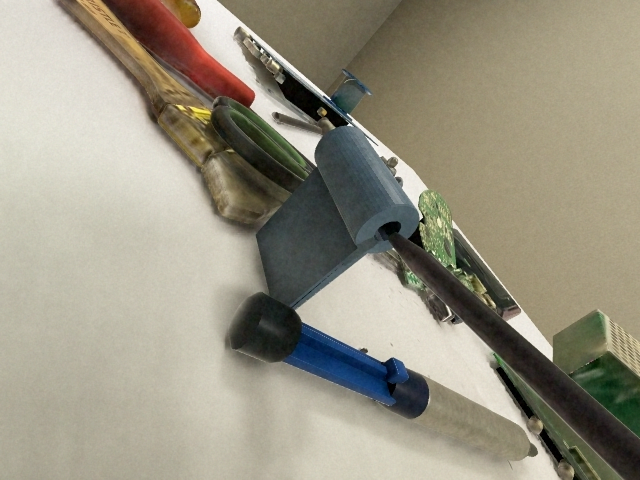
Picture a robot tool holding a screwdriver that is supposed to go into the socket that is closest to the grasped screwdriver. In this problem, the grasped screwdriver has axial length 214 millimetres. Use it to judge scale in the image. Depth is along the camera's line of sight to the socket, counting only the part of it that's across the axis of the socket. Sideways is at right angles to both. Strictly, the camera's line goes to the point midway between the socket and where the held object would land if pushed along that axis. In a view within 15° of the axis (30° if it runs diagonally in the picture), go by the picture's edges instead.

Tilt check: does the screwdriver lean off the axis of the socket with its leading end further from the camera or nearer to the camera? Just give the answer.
further

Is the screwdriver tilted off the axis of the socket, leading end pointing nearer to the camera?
no

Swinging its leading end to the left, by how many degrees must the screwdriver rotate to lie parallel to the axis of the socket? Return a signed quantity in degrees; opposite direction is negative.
-11

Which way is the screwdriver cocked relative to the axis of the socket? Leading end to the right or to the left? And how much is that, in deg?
11° left
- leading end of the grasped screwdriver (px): x=392, y=236
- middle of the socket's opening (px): x=387, y=231
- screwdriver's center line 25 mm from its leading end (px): x=456, y=299
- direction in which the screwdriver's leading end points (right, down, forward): [-0.39, -0.57, 0.72]
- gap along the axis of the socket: 2.3 mm
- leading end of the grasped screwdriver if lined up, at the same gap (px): x=391, y=237
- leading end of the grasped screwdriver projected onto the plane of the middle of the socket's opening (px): x=389, y=230
